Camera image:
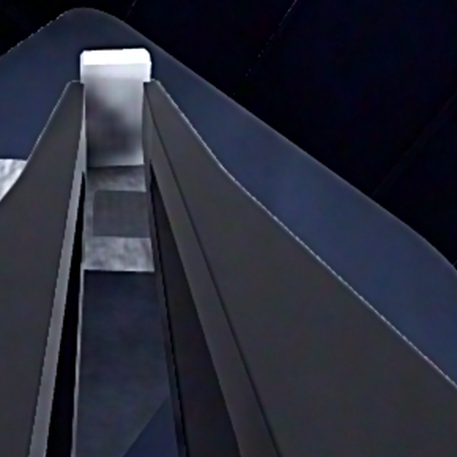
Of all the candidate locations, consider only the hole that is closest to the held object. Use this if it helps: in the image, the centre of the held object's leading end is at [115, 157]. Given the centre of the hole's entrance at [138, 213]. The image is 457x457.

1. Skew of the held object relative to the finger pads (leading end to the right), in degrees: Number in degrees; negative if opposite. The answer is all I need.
0
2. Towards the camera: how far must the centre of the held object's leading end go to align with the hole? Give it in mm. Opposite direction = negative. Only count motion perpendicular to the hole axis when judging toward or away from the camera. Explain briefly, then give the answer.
Leading end at [115, 157], hole at [138, 213]
Gap along the axis ≈ 2.6 mm
Pushed straight in, it lands at [114, 164]
Its miss has a component of 41.2 px further from the camera
Scale that way ≈ 4.69 px/mm
Offset = 41.2 / 4.69 = 8.8 mm
So: +8.8
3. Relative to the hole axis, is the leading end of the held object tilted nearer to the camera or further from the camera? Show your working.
If it were straight, the held object would be seen about 35° from end-on
It's seen about 39° from end-on
Its tail end leans 39 - 35 = 4° further from the camera, so its leading end points nearer to the camera
So: Nearer
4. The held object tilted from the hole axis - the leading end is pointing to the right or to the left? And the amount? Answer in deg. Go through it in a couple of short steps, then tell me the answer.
Leading end at [115, 157]
20 mm back along its center line: [114, 86]
If it were straight, that would be at [123, 93]
The difference has a component of 10.0 px to the left
At about 4.89 px/mm, that's 10.0 / 4.89 = 2.0 mm
Its tail end leans asin(2.0 / 20) = 6° that way, so its leading end points to the right
So: Right, 6 deg
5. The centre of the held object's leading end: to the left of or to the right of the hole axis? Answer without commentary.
Left
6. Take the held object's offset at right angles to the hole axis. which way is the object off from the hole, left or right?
left
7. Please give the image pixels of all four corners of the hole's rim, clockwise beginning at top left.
[92, 189], [180, 192], [188, 239], [92, 236]
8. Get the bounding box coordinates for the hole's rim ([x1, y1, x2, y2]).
[92, 189, 188, 239]
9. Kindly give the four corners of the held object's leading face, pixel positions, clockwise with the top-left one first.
[83, 150], [145, 147], [147, 164], [83, 167]
